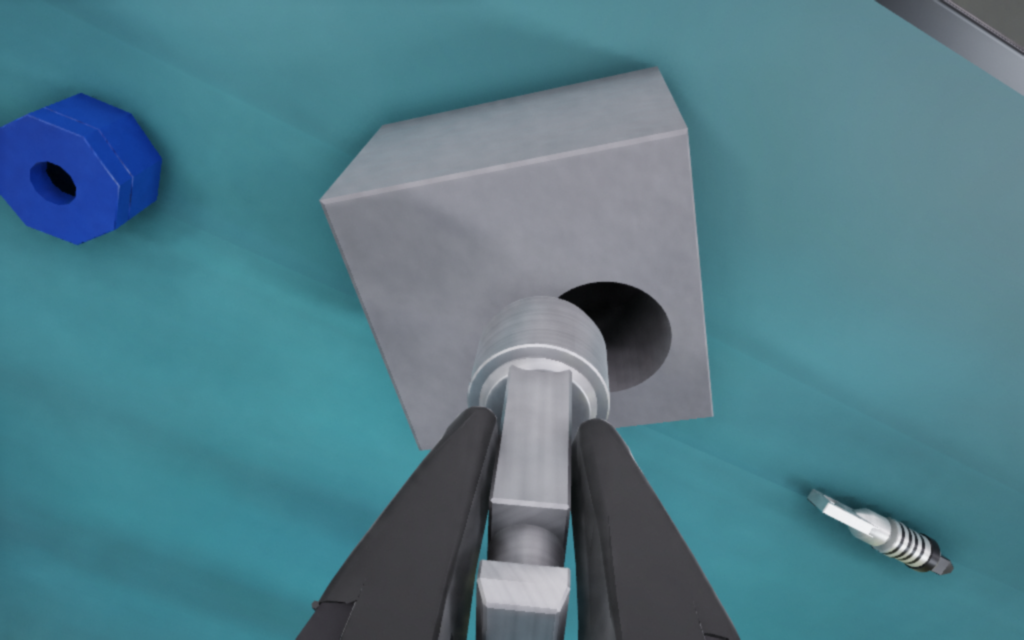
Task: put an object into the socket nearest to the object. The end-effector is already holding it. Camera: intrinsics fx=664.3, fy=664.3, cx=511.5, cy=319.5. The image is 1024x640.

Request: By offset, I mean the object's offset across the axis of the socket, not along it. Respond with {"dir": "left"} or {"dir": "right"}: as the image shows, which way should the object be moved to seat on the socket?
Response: {"dir": "right"}
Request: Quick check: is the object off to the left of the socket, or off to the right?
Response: It's off to the left.
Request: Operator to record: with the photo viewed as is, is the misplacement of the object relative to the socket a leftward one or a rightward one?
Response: Leftward
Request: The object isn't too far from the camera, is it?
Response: No, it isn't.
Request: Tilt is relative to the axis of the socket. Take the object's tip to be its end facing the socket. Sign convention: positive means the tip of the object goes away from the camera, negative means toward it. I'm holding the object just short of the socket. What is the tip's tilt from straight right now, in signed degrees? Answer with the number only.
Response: 2
